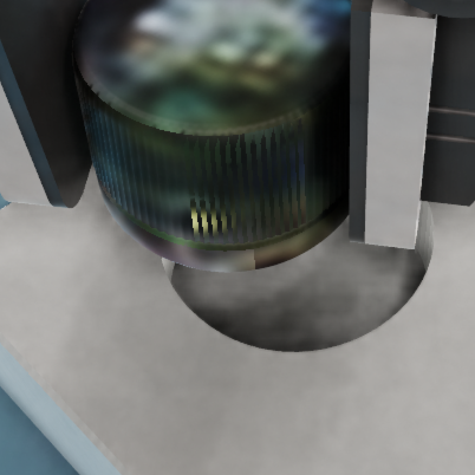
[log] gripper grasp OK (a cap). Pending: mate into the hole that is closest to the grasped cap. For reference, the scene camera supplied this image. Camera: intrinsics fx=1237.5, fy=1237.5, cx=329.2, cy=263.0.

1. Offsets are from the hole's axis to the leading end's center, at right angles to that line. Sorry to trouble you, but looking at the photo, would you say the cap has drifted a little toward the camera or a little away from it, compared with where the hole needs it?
away
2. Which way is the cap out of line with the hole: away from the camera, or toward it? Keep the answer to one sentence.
It is out of line away from the camera.
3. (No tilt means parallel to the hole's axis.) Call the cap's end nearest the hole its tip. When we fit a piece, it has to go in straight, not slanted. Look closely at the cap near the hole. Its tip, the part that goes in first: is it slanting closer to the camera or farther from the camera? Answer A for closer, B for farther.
A
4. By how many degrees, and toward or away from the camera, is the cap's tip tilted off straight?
2 degrees, toward the camera.
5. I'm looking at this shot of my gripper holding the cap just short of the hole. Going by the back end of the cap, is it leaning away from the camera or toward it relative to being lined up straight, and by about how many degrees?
Away from the camera, 2°
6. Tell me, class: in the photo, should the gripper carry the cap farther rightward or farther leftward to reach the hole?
It should carry it farther rightward.
